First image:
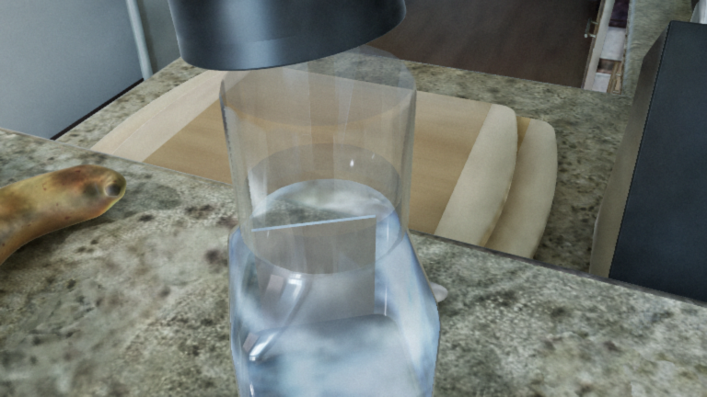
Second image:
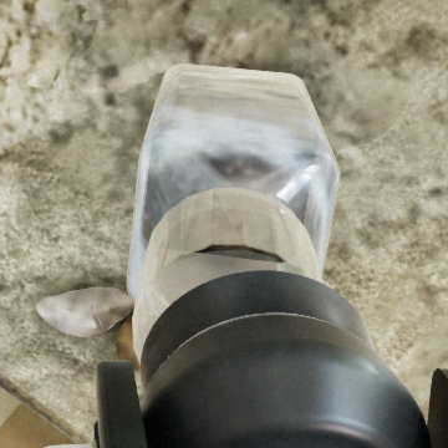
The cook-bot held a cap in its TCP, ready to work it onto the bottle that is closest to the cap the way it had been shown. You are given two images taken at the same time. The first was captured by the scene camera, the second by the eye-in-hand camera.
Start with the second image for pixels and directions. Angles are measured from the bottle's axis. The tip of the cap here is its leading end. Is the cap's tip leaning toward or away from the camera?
It's leaning toward the camera.
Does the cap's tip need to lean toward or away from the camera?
It needs to lean away from the camera.
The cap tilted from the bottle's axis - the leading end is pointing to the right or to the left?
left
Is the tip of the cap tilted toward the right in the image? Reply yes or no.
no
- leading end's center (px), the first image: (293, 29)
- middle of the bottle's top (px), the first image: (318, 77)
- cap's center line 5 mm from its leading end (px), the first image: (288, 5)
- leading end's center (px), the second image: (254, 366)
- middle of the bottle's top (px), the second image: (230, 338)
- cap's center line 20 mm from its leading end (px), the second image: (271, 433)
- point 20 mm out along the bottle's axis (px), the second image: (231, 386)
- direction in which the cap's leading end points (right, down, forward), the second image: [0.05, -0.46, 0.89]
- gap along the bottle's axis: 11.7 mm
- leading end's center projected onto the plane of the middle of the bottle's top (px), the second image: (252, 339)
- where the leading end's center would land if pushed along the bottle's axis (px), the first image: (296, 80)
